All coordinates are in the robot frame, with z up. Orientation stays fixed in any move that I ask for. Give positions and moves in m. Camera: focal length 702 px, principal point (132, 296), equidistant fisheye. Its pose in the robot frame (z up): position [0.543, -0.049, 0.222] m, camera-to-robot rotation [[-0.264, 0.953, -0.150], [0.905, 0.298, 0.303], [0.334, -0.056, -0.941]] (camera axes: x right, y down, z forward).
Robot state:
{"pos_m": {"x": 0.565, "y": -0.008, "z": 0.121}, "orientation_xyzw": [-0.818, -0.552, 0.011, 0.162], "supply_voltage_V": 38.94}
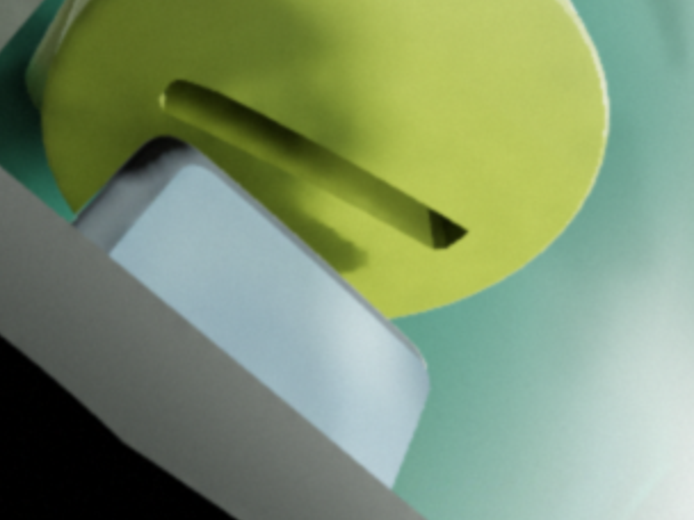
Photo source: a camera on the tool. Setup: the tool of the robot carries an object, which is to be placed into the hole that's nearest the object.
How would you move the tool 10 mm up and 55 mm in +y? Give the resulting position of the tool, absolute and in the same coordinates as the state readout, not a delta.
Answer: {"x": 0.565, "y": 0.047, "z": 0.131}
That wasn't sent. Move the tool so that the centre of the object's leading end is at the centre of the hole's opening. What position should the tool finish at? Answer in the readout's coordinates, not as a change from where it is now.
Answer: {"x": 0.546, "y": -0.006, "z": 0.121}
